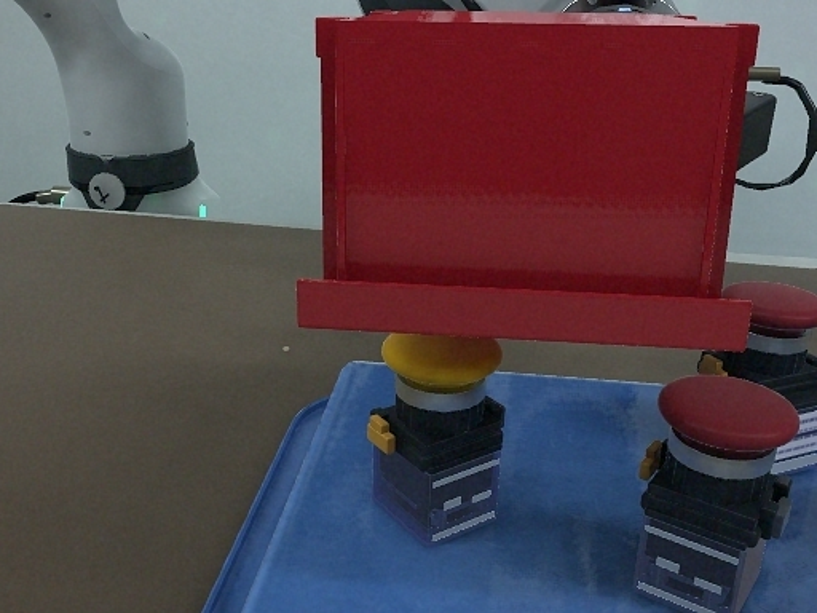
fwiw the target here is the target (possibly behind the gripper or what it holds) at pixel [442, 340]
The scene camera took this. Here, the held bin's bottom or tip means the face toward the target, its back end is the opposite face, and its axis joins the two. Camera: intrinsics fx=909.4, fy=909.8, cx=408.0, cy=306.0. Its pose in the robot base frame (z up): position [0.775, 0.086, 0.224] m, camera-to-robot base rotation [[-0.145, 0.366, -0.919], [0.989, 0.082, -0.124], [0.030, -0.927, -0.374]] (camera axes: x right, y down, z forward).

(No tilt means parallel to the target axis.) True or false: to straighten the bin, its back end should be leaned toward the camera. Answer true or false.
true
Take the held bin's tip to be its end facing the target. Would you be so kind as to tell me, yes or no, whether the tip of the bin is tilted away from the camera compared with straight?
No
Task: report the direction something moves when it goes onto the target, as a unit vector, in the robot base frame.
[0.00, 0.00, -1.00]
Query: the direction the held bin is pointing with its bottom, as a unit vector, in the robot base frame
[0.05, 0.02, -1.00]
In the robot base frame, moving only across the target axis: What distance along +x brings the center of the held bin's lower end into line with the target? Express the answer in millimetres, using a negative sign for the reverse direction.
+8
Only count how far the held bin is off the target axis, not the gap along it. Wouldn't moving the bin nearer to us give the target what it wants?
Yes
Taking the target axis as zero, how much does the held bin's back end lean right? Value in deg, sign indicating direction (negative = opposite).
-1.3
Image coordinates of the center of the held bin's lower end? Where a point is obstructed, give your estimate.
(517, 261)
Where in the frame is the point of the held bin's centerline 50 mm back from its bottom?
(526, 103)
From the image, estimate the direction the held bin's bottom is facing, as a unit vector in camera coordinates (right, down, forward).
[-0.01, 0.95, 0.33]
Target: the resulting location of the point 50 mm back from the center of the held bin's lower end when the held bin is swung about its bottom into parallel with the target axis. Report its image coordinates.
(530, 105)
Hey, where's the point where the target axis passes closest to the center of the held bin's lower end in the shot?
(446, 264)
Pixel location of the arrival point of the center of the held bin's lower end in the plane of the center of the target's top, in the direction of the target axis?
(511, 337)
